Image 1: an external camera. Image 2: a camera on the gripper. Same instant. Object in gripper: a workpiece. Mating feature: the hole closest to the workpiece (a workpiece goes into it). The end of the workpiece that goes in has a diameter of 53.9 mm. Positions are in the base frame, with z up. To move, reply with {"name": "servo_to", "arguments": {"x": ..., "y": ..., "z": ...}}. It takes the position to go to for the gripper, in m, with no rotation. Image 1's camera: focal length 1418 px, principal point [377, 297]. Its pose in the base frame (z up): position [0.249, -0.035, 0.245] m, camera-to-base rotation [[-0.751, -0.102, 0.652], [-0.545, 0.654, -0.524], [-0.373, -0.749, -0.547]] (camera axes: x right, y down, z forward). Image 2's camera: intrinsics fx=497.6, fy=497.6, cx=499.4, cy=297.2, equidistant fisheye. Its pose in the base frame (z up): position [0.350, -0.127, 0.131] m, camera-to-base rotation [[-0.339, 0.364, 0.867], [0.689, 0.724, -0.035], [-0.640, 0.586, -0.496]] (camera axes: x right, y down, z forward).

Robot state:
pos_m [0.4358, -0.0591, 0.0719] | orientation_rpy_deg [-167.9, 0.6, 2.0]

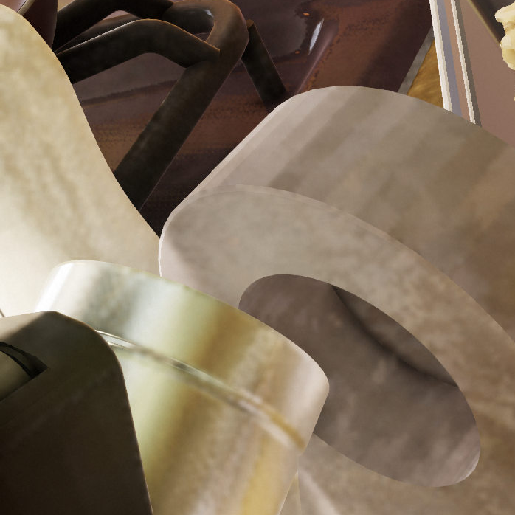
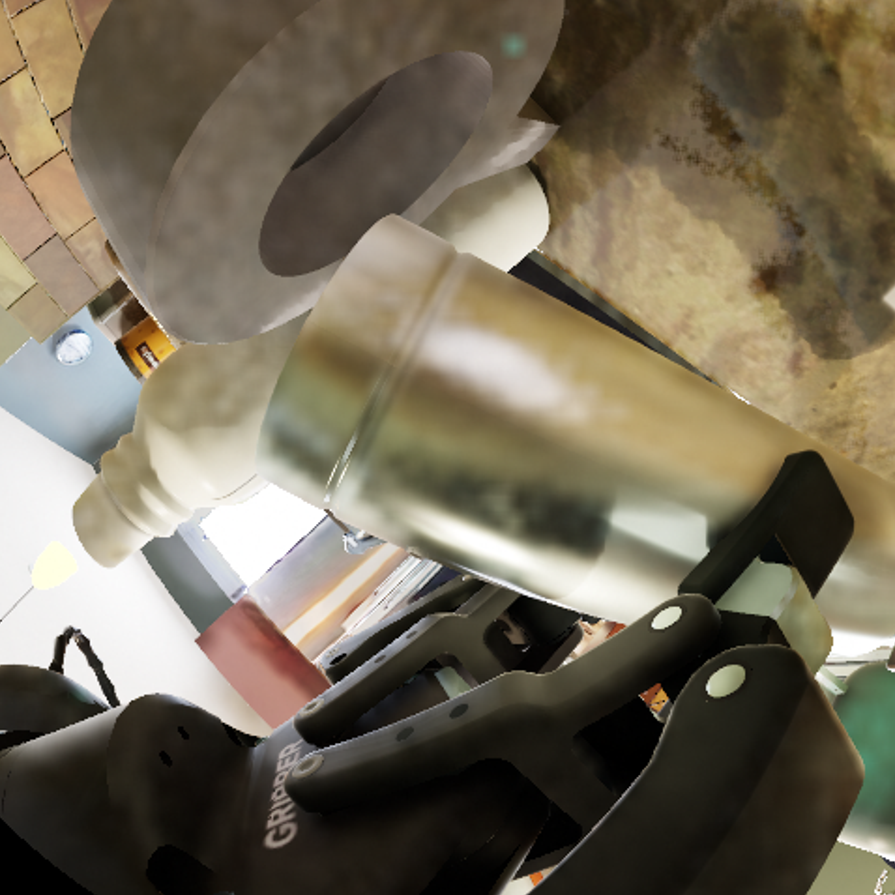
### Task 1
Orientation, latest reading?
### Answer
[-167.9, 0.6, 2.0]
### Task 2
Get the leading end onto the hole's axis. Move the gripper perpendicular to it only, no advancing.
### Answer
{"name": "servo_to", "arguments": {"x": 0.4207, "y": -0.0591, "z": 0.0467}}
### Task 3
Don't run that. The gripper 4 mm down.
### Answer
{"name": "servo_to", "arguments": {"x": 0.4358, "y": -0.0591, "z": 0.0679}}
